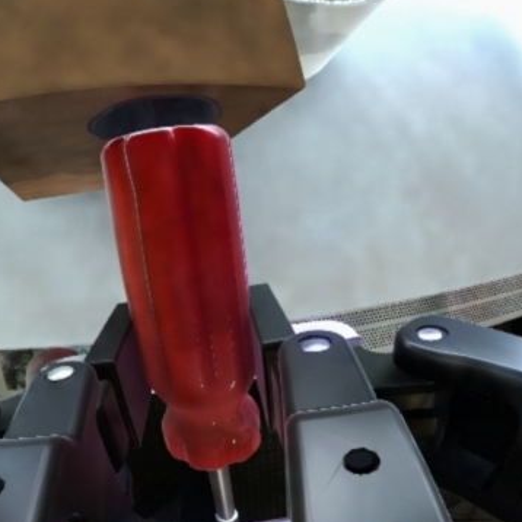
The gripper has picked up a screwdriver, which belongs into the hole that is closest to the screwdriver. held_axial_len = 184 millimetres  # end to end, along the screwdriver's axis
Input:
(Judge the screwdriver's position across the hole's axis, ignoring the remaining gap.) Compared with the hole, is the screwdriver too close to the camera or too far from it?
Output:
Too close

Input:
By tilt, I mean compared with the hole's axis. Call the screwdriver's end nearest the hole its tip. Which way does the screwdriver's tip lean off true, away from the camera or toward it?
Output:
Toward

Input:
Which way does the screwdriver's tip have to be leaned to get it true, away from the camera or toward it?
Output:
Away

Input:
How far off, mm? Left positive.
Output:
-1.6 mm

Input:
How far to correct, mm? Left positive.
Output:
1.6 mm

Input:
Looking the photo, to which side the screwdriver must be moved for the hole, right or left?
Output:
Left
